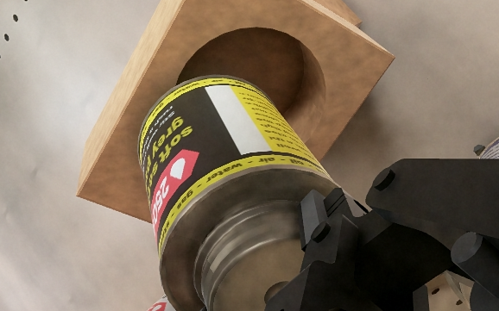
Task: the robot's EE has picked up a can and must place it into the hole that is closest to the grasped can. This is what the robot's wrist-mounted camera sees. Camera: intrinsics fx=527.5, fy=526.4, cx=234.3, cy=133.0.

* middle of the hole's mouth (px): (250, 103)
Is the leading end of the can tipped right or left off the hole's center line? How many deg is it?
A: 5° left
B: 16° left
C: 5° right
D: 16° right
A
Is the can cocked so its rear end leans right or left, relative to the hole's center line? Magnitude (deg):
5° right
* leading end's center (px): (211, 143)
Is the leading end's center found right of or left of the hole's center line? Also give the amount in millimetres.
22.5 mm left
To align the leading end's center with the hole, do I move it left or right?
right
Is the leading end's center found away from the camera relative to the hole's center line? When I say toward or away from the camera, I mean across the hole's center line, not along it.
yes
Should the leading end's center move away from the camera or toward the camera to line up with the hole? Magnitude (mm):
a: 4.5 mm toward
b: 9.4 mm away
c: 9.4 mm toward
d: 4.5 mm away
c
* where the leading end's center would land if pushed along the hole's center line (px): (210, 137)
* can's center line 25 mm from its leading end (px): (224, 171)
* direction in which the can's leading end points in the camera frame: [-0.25, -0.44, 0.87]
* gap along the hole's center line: 6.0 mm
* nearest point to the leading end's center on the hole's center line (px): (253, 108)
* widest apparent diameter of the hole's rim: 156 px
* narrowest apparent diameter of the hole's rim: 139 px
